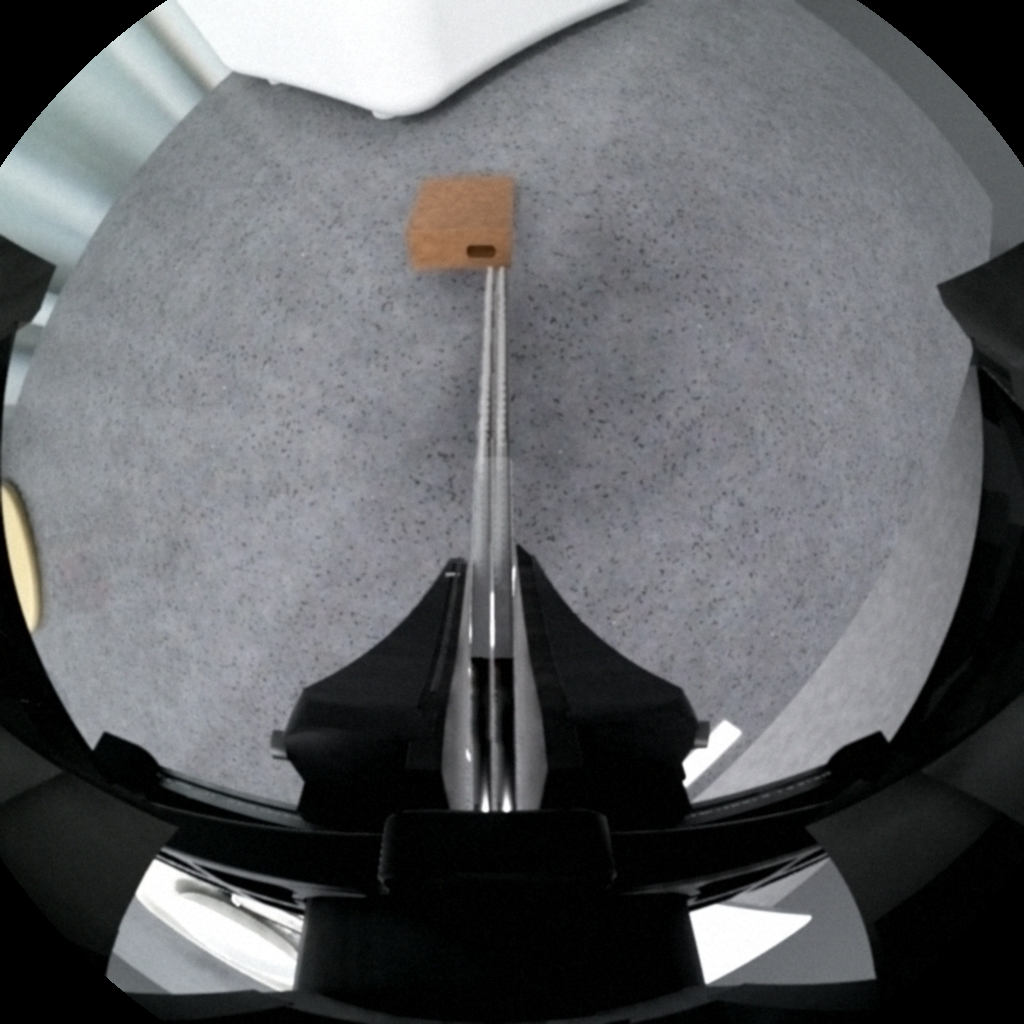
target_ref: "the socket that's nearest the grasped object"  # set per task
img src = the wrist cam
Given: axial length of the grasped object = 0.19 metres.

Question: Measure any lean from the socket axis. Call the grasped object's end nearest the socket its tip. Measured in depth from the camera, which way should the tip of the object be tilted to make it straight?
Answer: Away from the camera
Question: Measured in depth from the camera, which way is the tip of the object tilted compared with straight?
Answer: Toward the camera
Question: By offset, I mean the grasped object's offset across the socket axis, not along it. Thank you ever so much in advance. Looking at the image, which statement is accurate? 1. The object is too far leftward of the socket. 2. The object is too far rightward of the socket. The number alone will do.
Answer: 2
